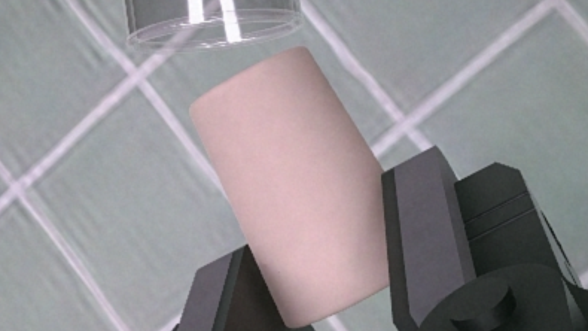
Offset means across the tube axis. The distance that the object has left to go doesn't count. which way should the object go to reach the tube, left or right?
left
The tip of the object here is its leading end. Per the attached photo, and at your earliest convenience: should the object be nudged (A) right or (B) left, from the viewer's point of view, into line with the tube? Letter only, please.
B
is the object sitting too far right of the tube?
yes
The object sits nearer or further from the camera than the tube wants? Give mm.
Further, 4.3 mm.
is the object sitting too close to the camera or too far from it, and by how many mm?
too far from the camera, 4.3 mm
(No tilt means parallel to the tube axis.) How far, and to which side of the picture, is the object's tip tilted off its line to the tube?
20° to the left
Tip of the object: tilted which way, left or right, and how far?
20° to the left
